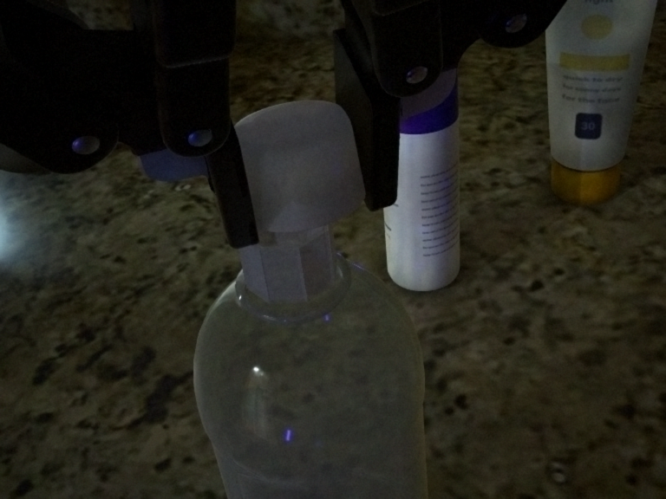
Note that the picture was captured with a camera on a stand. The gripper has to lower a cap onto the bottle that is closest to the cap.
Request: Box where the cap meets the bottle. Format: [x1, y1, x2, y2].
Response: [160, 40, 450, 330]
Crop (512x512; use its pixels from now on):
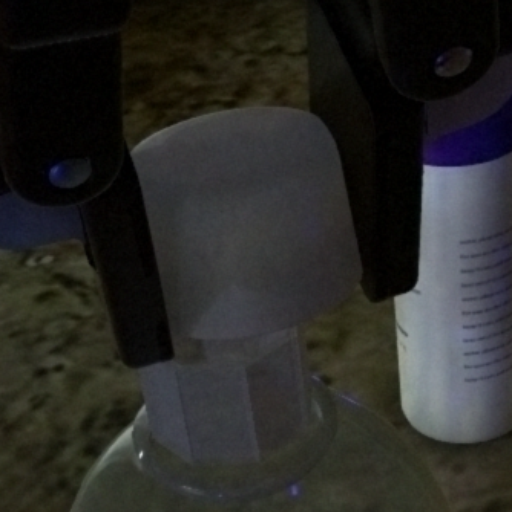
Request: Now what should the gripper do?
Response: Swing the cap's top 3 degrees right and 8 degrees to the near side, pivoting on its bottom. Shift the cap 5 mm left and 2 mm to the far side. Then slide it straight on.
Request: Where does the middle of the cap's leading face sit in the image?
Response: [254, 285]
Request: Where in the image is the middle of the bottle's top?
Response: [216, 319]
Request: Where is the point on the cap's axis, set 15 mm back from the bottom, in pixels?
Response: [231, 176]
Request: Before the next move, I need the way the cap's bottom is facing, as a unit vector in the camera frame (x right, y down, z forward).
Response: [0.17, 0.86, 0.49]
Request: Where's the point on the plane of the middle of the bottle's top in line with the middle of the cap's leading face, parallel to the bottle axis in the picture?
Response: [259, 321]
